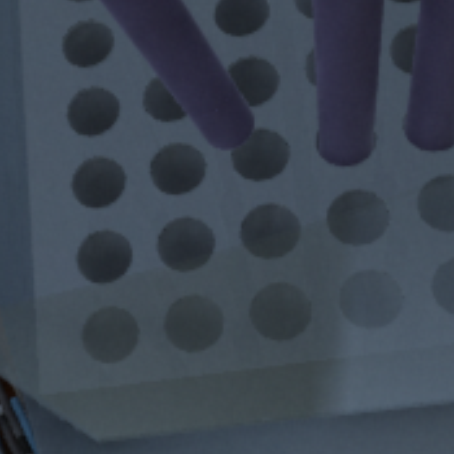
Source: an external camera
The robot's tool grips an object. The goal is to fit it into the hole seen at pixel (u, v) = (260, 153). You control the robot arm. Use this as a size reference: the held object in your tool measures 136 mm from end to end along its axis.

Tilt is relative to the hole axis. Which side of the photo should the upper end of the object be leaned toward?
The right.
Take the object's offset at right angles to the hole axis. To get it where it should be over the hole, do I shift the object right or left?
right
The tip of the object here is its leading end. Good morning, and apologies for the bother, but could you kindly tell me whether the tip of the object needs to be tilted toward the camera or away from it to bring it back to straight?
Away
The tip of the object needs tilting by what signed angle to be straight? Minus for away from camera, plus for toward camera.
-2.4°
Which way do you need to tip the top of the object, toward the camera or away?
toward
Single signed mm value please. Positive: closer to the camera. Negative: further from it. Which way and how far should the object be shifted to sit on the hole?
3.8
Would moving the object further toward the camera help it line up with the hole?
Yes
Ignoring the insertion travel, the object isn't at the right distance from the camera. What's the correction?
Bring it closer to the camera.
